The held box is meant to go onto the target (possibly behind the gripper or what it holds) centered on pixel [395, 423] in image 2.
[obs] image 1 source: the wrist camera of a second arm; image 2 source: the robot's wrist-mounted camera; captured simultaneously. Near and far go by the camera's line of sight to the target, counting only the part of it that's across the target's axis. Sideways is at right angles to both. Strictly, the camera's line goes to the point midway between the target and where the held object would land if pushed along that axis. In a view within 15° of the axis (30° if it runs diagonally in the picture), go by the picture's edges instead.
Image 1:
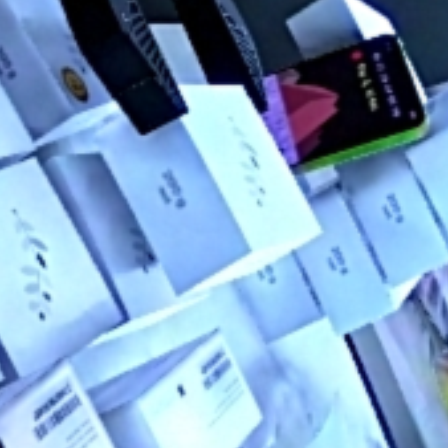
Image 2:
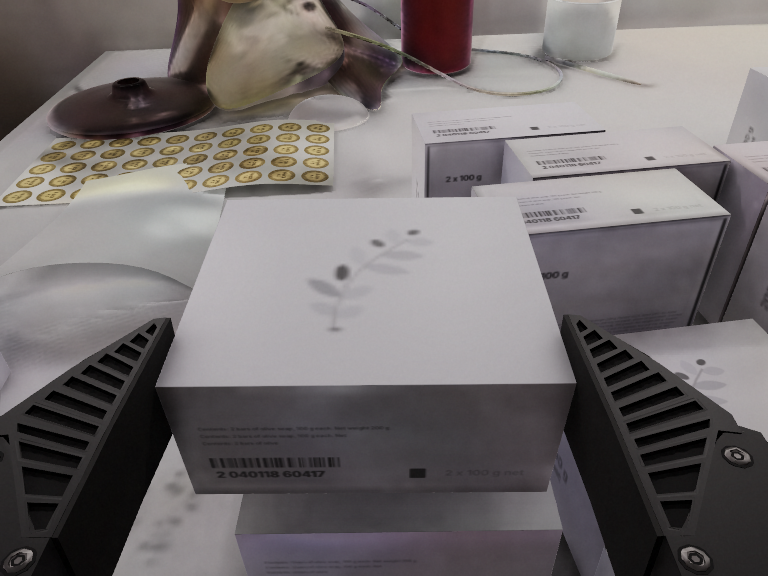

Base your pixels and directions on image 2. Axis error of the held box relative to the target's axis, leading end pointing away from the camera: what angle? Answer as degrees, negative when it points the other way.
3
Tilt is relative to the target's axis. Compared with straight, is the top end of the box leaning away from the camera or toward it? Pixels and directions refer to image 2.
Toward
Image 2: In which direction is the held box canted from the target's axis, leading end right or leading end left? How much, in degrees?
left, 1°
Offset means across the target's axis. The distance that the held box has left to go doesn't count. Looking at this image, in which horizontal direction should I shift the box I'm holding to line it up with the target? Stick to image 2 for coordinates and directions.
To the right.
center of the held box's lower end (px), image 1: (179, 206)
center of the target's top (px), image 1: (139, 227)
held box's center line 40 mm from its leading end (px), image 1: (238, 167)
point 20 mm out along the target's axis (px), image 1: (169, 210)
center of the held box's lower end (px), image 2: (372, 380)
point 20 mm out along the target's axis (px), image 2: (394, 384)
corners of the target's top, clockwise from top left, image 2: (274, 346), (515, 341), (564, 530), (232, 535)
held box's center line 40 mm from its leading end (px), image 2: (369, 291)
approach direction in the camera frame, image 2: [0.03, 0.81, 0.59]
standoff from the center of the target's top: 22.7 mm
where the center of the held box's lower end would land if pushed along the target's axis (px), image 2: (375, 424)
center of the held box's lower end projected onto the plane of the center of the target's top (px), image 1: (145, 225)
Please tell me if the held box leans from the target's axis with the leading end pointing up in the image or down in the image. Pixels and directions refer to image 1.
down
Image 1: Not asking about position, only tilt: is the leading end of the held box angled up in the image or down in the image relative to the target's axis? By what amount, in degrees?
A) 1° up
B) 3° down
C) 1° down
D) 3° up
B
